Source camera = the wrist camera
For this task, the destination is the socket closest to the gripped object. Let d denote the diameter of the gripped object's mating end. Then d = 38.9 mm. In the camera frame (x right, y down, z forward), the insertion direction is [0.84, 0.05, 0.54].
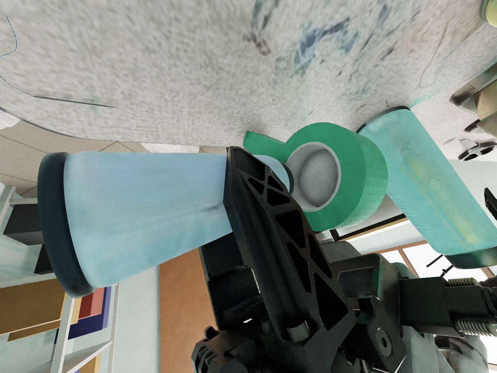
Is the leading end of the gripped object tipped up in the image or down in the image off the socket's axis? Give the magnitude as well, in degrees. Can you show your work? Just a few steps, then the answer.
Leading end at [279, 181]
50 mm back along its center line: [215, 194]
If it were straight, that would be at [213, 175]
The difference has a component of 17.9 px down in the image
At about 1.8 px/mm, that's 17.9 / 1.8 = 9.9 mm
Its rear end leans asin(9.9 / 50) = 11° that way, so its leading end points up in the image
=> 11° up

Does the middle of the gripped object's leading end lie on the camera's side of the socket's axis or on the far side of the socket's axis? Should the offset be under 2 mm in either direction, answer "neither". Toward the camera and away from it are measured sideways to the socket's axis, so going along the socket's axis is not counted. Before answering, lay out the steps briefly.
Leading end at [279, 181], socket at [306, 176]
Gap along the axis ≈ 2.8 mm
Pushed straight in, it lands at [282, 181]
Its miss has a component of 23.6 px away from the camera
Scale that way ≈ 1.12 px/mm
Offset = 23.6 / 1.12 = 21.1 mm
=> Far side

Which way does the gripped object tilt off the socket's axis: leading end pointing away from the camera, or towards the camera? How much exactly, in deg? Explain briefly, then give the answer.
Leading end at [279, 181]
50 mm back along its center line: [215, 194]
If it were straight, that would be at [213, 175]
The difference has a component of 2.5 px towards the camera
At about 0.68 px/mm, that's 2.5 / 0.68 = 3.7 mm
Its rear end leans asin(3.7 / 50) = 4° that way, so its leading end points away from the camera
=> 4° away

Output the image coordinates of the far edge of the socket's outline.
[284, 175]

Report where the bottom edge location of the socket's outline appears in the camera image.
[303, 208]

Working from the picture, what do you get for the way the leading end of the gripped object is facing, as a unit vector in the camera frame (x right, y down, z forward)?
[0.80, -0.16, 0.57]

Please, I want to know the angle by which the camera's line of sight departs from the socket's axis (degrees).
39
